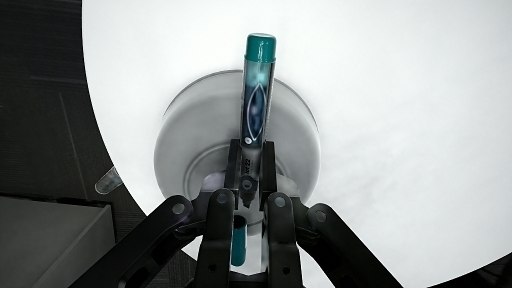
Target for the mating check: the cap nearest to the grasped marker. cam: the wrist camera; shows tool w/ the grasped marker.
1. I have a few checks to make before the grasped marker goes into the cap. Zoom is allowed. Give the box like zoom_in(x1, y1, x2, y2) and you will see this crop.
zoom_in(210, 150, 310, 250)
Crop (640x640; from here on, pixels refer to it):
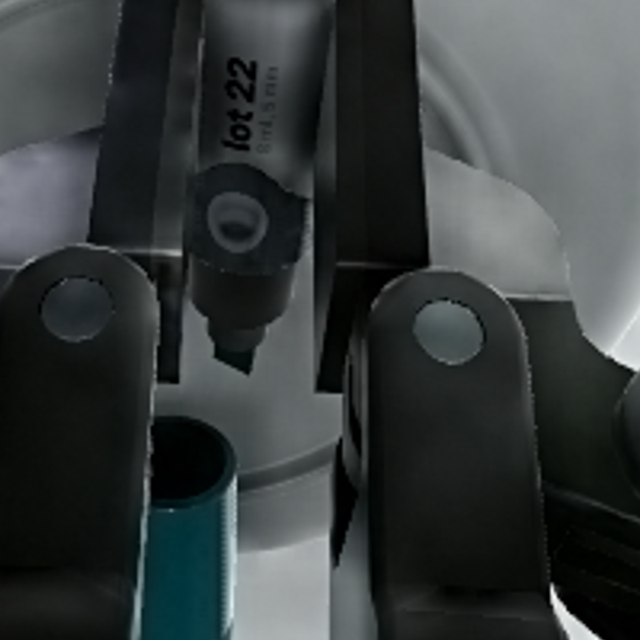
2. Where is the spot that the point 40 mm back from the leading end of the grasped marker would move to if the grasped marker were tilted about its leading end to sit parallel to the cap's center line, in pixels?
[265, 66]
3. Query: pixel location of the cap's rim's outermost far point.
[175, 420]
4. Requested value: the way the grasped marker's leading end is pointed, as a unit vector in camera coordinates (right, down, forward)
[-0.08, 0.81, 0.57]
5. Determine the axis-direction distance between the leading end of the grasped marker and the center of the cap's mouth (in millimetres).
15.7 mm
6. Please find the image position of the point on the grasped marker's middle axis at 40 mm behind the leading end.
[264, 112]
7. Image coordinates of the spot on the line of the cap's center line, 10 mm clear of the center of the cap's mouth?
[175, 395]
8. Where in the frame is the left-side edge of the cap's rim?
[116, 455]
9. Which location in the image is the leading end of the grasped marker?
[240, 362]
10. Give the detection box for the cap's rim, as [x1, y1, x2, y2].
[116, 420, 226, 499]
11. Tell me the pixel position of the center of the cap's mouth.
[171, 459]
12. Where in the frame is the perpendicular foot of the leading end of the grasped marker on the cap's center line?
[178, 357]
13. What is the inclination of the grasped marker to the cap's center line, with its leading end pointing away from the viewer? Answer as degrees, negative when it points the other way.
12
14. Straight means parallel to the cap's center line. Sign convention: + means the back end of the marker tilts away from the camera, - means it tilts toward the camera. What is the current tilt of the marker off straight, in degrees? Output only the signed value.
-12
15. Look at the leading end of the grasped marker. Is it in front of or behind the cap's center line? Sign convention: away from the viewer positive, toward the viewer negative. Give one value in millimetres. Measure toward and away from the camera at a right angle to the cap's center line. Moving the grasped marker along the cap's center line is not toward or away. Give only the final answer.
-0.2
